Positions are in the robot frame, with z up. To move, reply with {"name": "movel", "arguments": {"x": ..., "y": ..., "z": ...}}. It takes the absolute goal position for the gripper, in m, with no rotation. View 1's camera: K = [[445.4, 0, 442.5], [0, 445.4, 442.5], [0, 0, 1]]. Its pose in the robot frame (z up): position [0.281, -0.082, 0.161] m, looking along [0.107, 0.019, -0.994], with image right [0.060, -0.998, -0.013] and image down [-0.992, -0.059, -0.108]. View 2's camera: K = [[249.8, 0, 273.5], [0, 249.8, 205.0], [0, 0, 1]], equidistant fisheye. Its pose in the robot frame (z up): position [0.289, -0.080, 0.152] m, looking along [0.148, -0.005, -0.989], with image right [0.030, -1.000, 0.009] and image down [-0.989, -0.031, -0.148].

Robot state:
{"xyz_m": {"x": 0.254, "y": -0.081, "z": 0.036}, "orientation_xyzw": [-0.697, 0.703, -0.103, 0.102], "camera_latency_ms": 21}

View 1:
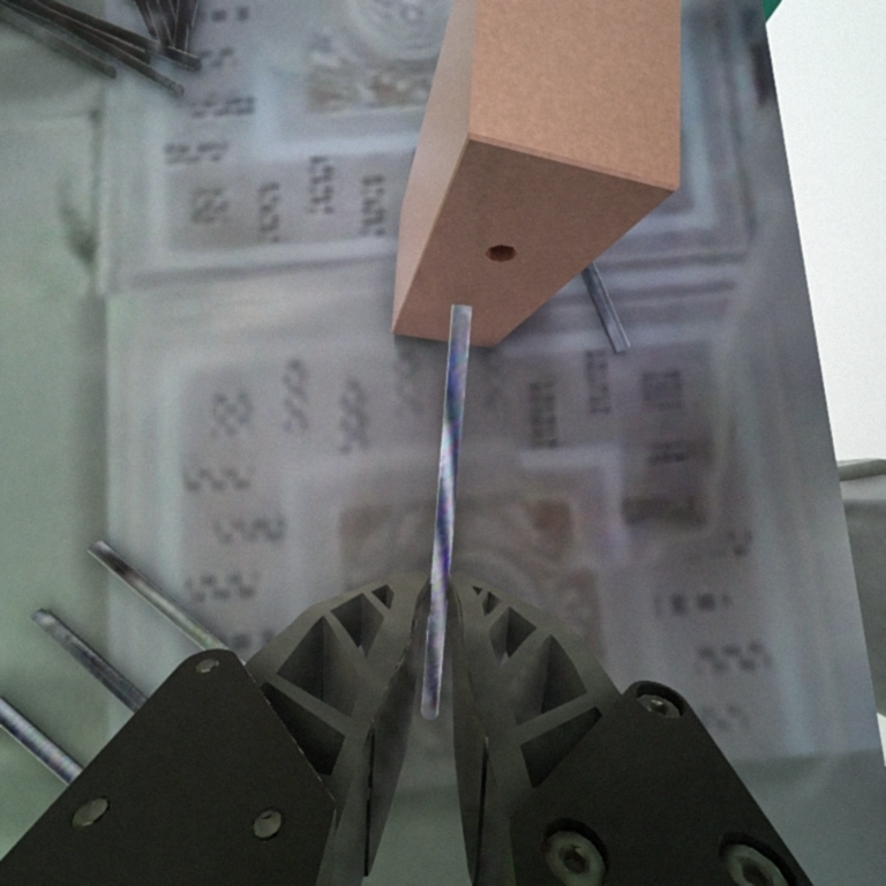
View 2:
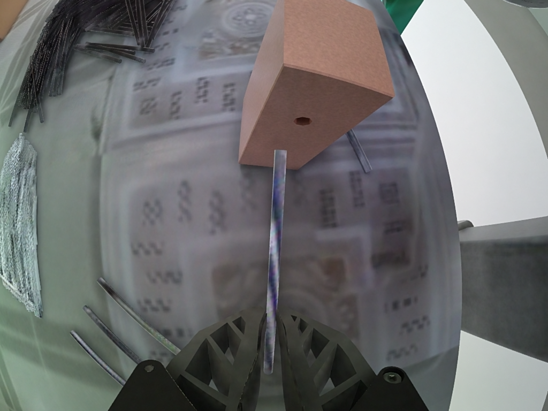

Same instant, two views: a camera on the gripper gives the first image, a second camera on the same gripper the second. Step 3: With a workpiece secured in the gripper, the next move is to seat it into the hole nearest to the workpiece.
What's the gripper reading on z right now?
0.036
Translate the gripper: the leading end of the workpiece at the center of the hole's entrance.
{"name": "movel", "arguments": {"x": 0.264, "y": -0.089, "z": 0.042}}
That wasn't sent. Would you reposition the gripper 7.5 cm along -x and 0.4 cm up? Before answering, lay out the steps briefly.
Now at {"x": 0.254, "y": -0.081, "z": 0.036}
Move by {"x": -0.075, "y": 0.000, "z": 0.004}
x: 0.254 - 0.075 = 0.179
y: -0.081 + 0.000 = -0.081
z: 0.036 + 0.004 = 0.040
Answer: {"name": "movel", "arguments": {"x": 0.179, "y": -0.081, "z": 0.040}}
